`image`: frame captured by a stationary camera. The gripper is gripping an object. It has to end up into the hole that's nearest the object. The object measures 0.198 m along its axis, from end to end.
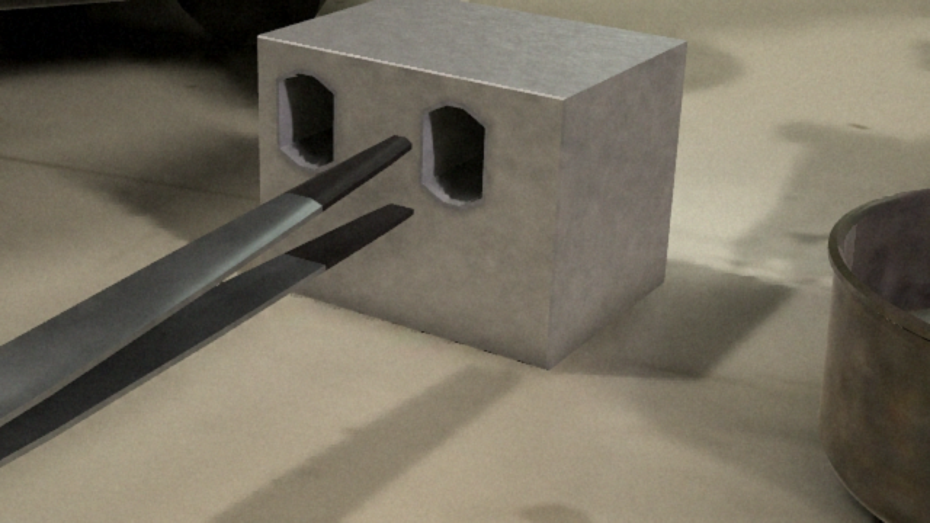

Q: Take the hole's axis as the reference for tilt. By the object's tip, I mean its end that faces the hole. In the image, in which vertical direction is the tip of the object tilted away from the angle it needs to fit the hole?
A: Up
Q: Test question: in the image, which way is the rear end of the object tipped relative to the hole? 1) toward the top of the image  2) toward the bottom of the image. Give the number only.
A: 2
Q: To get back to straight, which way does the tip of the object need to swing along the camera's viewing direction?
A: Away from the camera
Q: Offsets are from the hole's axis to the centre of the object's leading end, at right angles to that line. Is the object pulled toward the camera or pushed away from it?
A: pushed
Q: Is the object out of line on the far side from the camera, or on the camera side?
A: On the far side from the camera, 2.6 mm.
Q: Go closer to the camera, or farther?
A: Closer.
